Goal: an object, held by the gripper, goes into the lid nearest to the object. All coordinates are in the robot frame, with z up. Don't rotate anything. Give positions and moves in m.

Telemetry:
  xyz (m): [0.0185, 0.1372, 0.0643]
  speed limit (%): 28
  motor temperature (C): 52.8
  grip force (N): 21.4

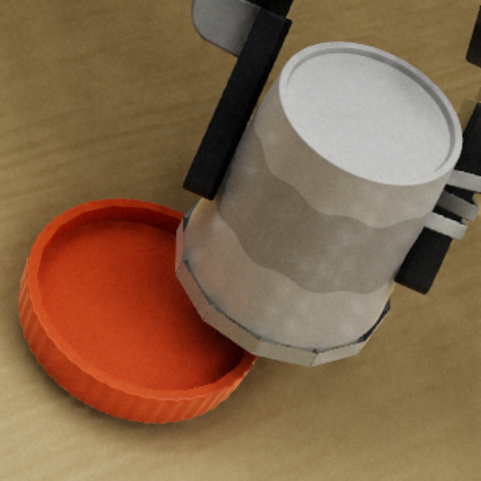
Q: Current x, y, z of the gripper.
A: [0.0185, 0.1372, 0.0643]
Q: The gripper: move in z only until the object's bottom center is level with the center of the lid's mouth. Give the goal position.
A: [0.0185, 0.1372, 0.0521]
